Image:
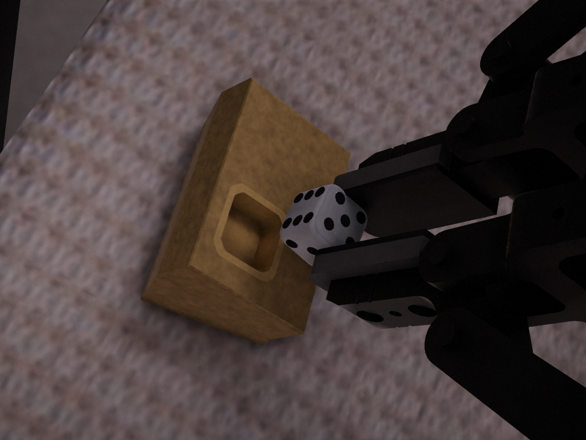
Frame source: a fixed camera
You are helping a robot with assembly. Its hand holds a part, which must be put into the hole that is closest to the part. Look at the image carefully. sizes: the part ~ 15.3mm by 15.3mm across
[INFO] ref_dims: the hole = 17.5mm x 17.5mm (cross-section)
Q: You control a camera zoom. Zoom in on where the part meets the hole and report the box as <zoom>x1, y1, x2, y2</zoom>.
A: <zoom>210, 140, 410, 340</zoom>
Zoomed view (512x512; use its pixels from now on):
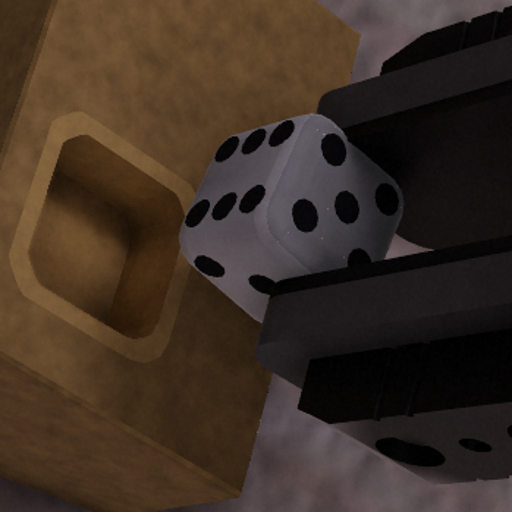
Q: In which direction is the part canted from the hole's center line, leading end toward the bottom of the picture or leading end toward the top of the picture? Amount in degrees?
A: 1 degree up
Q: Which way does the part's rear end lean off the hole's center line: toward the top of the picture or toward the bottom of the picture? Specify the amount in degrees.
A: 1 degree down
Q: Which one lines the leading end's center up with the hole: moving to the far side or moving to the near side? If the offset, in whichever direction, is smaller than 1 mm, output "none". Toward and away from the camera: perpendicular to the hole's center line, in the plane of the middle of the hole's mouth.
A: Near side
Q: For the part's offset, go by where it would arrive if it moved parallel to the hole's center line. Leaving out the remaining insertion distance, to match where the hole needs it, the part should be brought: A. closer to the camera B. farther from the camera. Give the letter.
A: A
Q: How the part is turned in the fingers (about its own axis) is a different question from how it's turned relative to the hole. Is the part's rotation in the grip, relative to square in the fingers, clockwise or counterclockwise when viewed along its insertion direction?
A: Clockwise
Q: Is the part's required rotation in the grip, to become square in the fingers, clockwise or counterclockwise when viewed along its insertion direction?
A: Counterclockwise
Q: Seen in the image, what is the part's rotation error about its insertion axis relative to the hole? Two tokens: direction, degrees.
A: clockwise 8
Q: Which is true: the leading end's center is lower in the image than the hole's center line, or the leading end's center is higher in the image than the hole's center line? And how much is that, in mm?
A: 3 mm lower
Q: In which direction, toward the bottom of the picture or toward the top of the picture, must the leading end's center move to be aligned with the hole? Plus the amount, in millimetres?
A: 3 mm up
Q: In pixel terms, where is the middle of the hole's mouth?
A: (109, 237)
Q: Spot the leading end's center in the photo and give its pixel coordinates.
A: (239, 234)
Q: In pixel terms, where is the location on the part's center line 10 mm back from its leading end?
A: (308, 216)
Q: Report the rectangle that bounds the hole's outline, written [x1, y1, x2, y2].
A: [20, 122, 192, 352]
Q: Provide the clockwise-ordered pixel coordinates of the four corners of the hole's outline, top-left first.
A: (69, 122), (192, 204), (150, 352), (20, 272)
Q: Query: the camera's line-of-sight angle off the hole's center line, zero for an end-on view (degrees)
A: 41
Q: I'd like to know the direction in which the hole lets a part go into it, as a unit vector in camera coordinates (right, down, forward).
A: [-0.66, 0.19, 0.73]
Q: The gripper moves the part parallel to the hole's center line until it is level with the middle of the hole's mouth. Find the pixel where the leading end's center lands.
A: (150, 258)
